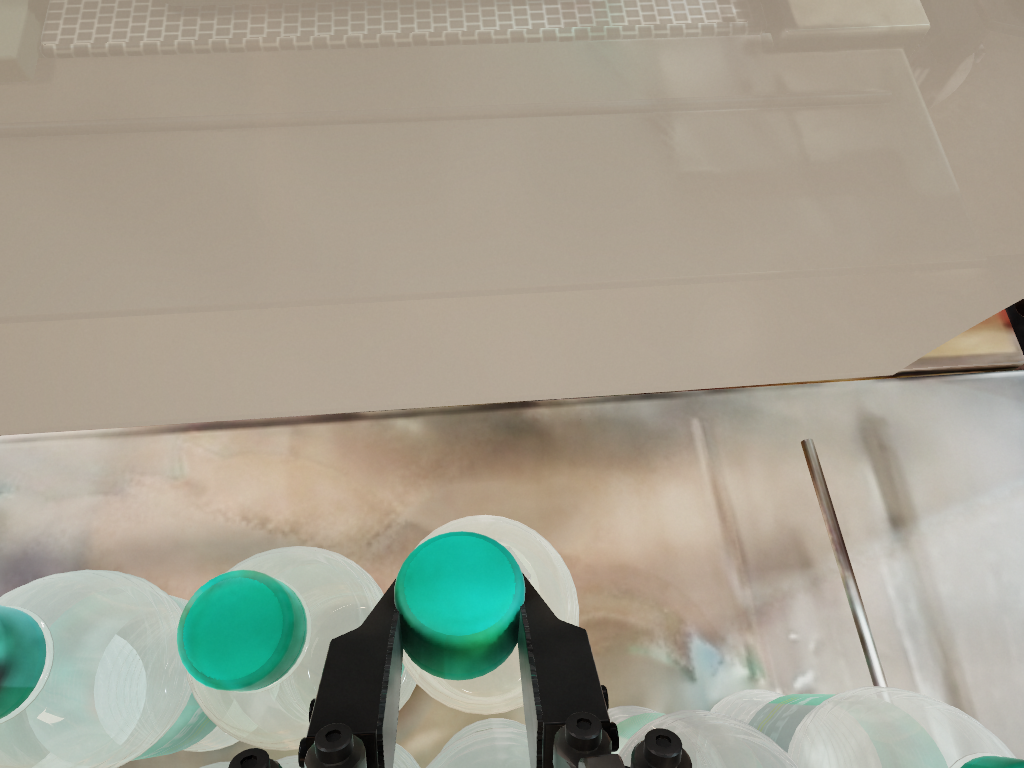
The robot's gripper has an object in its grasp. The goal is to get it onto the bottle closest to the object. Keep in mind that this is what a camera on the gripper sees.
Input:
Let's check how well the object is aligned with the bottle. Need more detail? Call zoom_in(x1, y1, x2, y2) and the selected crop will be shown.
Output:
zoom_in(320, 450, 630, 760)
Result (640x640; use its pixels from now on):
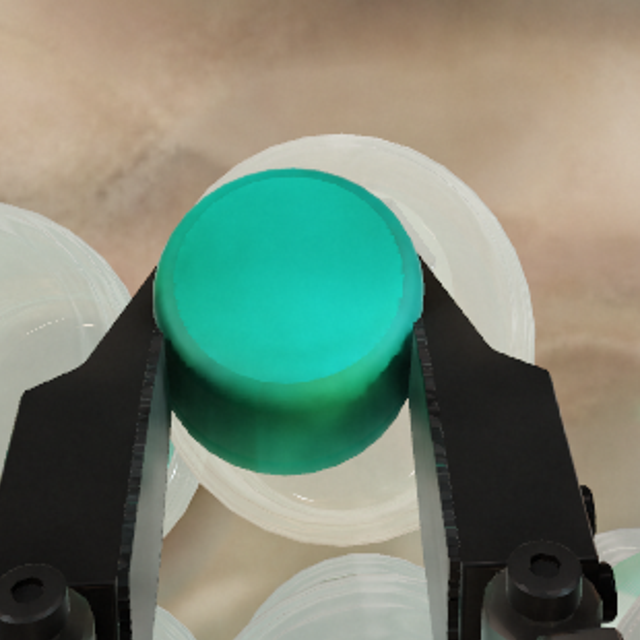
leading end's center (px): (289, 350)
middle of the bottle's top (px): (343, 282)
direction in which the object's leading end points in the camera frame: [-0.05, 0.71, 0.71]
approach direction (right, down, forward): [-0.04, 0.39, 0.92]
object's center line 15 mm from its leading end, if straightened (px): (285, 337)
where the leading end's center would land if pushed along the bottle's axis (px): (292, 361)
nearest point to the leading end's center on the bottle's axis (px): (344, 264)
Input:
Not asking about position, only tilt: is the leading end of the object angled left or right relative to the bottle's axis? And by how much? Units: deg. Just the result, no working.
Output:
left, 1°
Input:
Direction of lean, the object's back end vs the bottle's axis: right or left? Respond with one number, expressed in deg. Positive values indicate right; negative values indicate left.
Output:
+1
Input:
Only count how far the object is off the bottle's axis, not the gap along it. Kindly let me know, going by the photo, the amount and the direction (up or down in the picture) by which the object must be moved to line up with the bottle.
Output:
Up, 10 mm
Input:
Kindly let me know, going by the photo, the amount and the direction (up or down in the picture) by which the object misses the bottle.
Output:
Down, 10 mm
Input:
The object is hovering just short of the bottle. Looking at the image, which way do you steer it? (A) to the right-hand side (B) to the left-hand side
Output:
A
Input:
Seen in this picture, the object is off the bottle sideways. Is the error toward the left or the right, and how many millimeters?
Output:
Toward the left, 6 mm
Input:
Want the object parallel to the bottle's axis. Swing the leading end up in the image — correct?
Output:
yes
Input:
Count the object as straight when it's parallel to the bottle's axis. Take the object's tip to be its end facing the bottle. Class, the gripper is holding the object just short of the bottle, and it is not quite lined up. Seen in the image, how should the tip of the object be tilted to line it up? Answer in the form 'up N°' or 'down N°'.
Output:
up 22°
